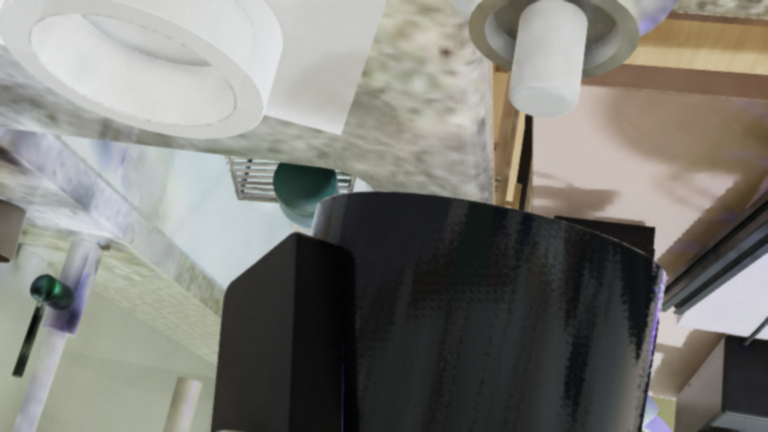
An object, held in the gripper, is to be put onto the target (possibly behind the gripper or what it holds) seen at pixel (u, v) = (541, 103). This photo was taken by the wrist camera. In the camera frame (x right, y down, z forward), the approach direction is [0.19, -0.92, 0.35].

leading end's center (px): [485, 247]
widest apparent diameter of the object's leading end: 355 px
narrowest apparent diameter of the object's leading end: 74 px
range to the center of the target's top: 14.2 cm
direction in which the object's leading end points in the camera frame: [0.22, -0.95, 0.22]
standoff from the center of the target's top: 31 mm
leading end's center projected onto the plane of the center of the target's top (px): [513, 74]

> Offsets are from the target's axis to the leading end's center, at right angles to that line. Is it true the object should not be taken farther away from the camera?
No

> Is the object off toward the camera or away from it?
toward

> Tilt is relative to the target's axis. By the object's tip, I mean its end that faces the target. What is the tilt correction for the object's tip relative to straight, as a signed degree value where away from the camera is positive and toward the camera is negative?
+7.6°

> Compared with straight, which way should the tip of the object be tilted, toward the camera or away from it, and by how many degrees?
Away from the camera, 7.6°

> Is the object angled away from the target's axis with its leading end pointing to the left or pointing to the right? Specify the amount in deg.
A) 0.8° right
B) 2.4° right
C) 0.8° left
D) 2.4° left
B

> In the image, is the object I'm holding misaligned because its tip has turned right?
Yes
